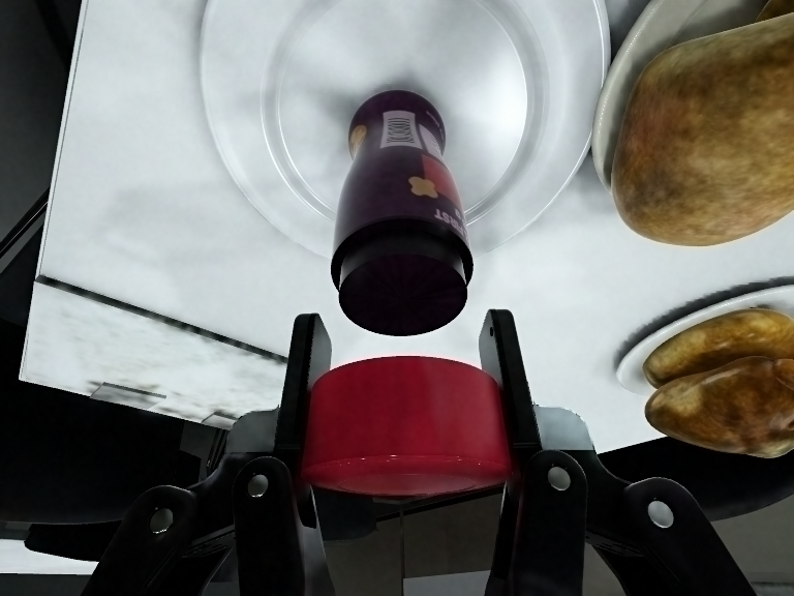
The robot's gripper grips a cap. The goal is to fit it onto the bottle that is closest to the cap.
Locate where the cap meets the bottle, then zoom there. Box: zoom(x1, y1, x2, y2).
zoom(240, 130, 620, 510)
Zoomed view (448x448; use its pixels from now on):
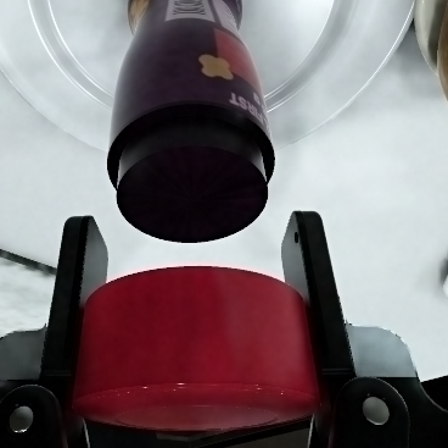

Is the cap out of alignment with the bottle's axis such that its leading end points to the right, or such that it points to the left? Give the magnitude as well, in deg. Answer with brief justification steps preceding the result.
Leading end at x=194, y=312
20 mm back along its center line: x=195, y=407
If it were straight, that would be at x=197, y=405
The difference has a component of 1.9 px to the left
At about 4.9 px/mm, that's 1.9 / 4.9 = 0.4 mm
Its rear end leans asin(0.4 / 20) = 1° that way, so its leading end points to the right
Final answer: 1 deg right

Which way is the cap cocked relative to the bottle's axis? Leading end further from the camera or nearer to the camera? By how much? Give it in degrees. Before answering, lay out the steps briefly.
If it were straight, the cap would be seen about 65° from end-on
It's seen about 70° from end-on
Its rear end leans 70 - 65 = 5° further from the camera, so its leading end points nearer to the camera
Final answer: 5 deg nearer
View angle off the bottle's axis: 51 deg
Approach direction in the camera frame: [-0.02, -0.77, 0.64]
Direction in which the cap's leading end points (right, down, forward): [0.00, -0.83, 0.56]
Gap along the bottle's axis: 33.0 mm
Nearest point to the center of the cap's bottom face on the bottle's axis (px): x=196, y=311
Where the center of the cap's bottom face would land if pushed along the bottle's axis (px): x=190, y=201
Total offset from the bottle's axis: 0.6 mm
